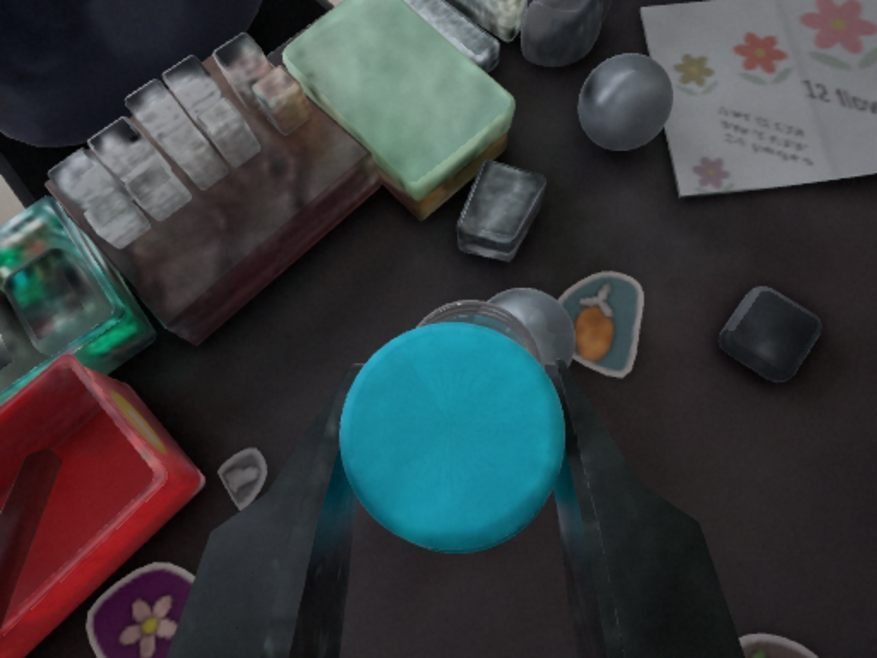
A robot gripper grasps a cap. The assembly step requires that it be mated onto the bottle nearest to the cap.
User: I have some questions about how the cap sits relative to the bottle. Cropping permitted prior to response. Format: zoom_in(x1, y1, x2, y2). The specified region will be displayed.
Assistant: zoom_in(230, 128, 760, 658)
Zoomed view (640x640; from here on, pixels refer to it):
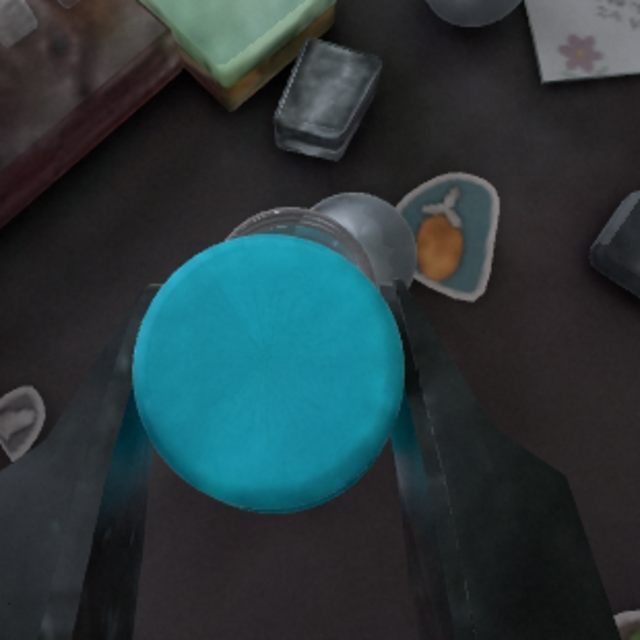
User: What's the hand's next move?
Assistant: Shift the cap 2.3 mm right and 15.4 mm up in the image. Then slide it straight on.
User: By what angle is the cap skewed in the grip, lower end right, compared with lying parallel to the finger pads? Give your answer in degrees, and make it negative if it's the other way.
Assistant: 0
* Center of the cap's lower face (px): (272,380)
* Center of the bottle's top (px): (289,282)
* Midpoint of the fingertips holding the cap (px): (271,293)
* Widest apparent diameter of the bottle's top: 161 px
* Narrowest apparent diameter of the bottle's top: 155 px
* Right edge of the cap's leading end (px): (397,379)
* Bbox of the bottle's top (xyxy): [210, 207, 371, 364]
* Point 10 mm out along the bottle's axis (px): (288,264)
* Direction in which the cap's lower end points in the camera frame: [0.07, 0.31, 0.95]
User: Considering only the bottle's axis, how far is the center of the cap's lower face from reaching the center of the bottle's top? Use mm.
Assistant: Can't tell exactly when looking along the axis: about 2 to 13 mm. A look from the side would help.
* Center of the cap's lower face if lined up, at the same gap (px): (288,266)
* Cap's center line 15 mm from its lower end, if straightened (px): (266,364)
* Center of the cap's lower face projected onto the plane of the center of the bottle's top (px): (275,387)
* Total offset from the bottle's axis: 15.6 mm
